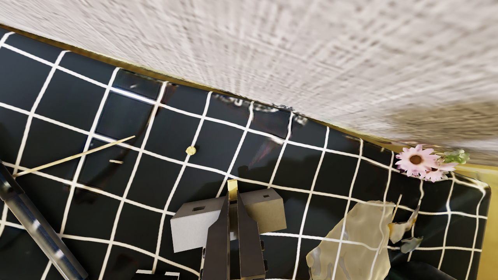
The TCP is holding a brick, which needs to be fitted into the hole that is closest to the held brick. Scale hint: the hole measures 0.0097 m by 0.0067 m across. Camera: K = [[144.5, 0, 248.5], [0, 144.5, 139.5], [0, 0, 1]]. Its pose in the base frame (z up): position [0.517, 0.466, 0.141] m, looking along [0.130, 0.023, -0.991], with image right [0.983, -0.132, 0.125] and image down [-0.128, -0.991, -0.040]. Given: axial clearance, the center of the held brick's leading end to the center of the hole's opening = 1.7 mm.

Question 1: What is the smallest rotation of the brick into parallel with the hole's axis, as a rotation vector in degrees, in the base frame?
[1, 0, 4]
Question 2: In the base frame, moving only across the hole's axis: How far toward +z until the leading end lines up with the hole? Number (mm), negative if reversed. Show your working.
Move to the right ≈ -0.4 mm, along [1.00, 0.00, -0.03]
Move away from the viewer ≈ -4.0 mm, along [-0.03, 0.00, -1.00]
z: -0.4 × -0.03 + -4.0 × -1.0 = 4.0 mm
So: 4.0
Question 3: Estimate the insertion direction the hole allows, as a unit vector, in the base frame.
[0.00, -1.00, 0.00]
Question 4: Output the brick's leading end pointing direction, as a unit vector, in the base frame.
[-0.07, -1.00, 0.02]
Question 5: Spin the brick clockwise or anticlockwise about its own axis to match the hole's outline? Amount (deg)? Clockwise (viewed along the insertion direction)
Can't tell exactly from this view: somewhere between 22° clockwise and 29° anticlockwise. A closer look or another angle would help.
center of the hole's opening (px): (233, 202)
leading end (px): (233, 198)
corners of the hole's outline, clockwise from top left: (227, 201), (239, 199), (239, 202), (227, 204)
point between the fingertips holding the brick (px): (233, 189)
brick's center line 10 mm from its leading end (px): (232, 186)
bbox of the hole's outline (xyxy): [227, 199, 239, 204]
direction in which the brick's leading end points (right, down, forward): [0.07, 1.00, -0.05]
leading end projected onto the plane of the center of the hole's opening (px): (233, 200)
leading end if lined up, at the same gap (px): (233, 200)
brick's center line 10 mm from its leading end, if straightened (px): (232, 186)
